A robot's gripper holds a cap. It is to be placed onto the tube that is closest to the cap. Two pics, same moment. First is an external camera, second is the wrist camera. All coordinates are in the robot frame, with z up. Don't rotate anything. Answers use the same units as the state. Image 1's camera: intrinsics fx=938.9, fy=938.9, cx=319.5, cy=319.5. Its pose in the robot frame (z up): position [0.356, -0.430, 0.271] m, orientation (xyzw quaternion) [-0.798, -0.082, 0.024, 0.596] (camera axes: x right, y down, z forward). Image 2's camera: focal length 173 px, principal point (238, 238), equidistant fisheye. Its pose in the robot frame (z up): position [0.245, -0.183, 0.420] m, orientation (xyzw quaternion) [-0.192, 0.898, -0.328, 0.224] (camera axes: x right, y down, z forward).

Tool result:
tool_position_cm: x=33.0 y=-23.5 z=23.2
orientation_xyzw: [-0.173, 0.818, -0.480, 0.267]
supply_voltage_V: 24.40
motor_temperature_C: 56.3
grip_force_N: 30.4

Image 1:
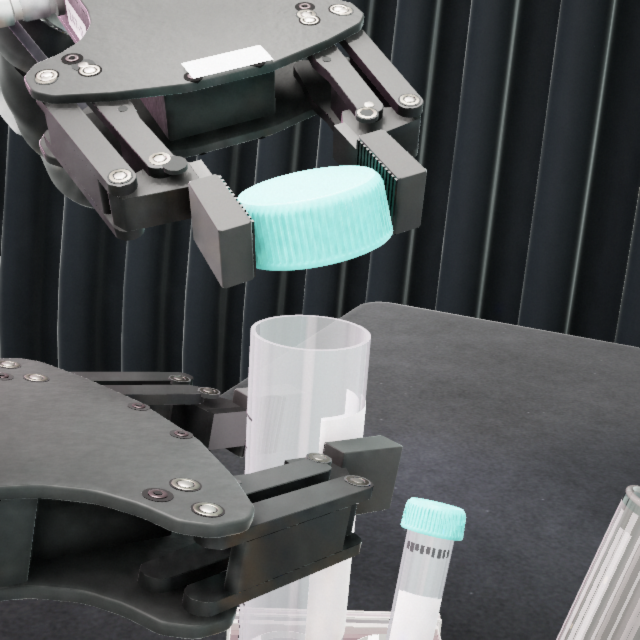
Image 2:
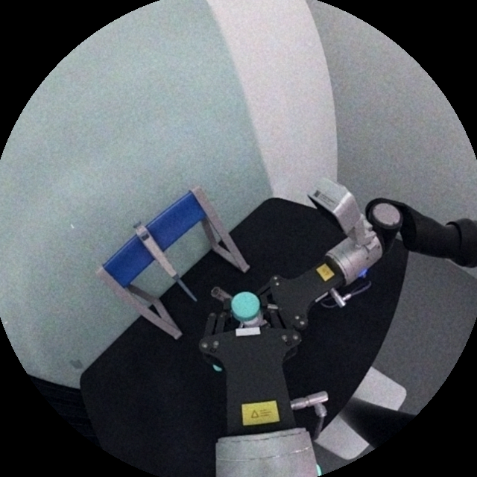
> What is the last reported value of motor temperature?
56.3 C
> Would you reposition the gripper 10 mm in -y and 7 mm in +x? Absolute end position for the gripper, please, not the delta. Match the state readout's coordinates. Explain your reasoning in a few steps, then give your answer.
Now at x=33.0 y=-23.5 z=23.2
Move by x=0.7 y=-1.0 z=0.0
x: 33.0 + 0.7 = 33.7
y: -23.5 - 1.0 = -24.5
z: 23.2 + 0.0 = 23.2
=> x=33.7 y=-24.5 z=23.2
